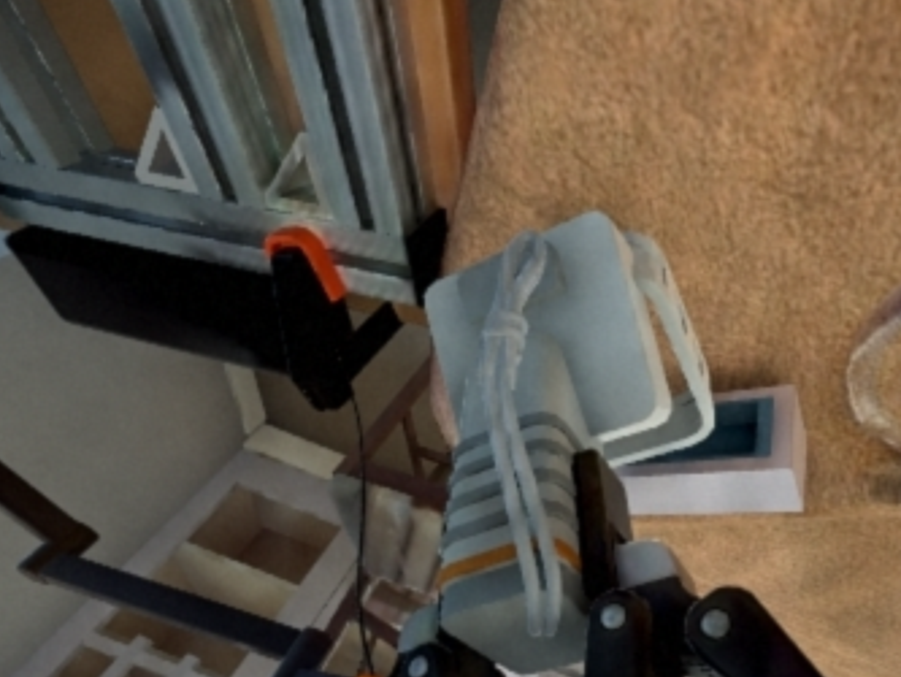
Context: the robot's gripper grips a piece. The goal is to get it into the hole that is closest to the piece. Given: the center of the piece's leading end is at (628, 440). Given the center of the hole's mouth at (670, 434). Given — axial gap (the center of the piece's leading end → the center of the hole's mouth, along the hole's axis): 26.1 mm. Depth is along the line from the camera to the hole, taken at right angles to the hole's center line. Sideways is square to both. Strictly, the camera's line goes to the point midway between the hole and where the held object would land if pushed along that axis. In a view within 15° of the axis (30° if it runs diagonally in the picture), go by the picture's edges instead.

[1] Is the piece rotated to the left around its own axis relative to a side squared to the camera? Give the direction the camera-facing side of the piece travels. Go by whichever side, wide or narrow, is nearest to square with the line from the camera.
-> yes
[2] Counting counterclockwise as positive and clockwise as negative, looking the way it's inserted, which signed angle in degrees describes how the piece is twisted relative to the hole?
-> 13.1°
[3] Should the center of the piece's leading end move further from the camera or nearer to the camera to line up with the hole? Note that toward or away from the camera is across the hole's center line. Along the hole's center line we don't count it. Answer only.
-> further
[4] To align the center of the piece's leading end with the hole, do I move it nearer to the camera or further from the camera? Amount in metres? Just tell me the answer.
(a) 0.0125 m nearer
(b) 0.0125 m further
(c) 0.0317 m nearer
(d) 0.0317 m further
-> b
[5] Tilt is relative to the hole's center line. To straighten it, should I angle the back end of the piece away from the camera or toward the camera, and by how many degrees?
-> Toward the camera, 6.5 degrees
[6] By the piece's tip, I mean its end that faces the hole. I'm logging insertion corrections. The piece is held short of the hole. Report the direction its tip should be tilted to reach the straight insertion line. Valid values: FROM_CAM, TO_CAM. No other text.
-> FROM_CAM
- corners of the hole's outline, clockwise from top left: (598, 418), (759, 401), (755, 453), (588, 464)
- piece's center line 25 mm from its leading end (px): (603, 398)
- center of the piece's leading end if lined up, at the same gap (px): (651, 399)
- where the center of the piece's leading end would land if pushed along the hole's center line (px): (649, 472)
